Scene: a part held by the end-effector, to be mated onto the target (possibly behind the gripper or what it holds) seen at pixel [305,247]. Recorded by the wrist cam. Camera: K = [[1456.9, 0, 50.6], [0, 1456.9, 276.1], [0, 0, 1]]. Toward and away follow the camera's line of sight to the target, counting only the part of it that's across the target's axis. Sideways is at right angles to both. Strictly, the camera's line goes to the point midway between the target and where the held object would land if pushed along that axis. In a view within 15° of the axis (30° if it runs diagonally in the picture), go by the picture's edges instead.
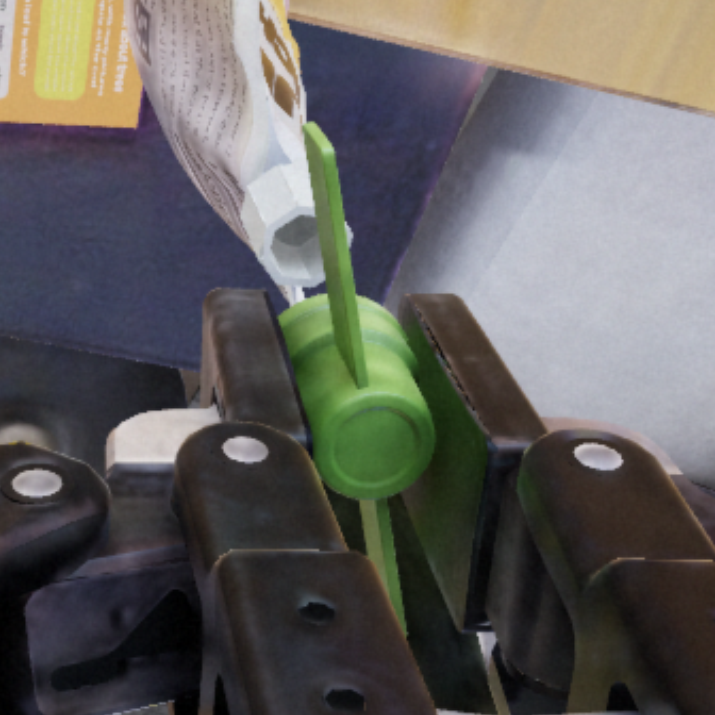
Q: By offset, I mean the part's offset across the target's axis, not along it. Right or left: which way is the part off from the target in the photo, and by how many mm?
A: Left, 3.2 mm

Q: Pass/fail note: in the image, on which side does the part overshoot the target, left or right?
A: Left

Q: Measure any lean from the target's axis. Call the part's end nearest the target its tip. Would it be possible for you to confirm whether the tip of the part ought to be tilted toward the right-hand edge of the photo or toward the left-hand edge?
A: It ought to be tilted toward the right-hand edge.

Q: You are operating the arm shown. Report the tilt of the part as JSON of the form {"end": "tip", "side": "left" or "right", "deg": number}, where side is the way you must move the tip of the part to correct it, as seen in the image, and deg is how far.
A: {"end": "tip", "side": "right", "deg": 3}

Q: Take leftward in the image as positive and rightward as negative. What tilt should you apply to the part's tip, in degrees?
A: -3°

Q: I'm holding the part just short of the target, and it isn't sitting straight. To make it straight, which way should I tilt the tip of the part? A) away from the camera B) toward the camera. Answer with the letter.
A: B

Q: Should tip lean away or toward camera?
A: toward
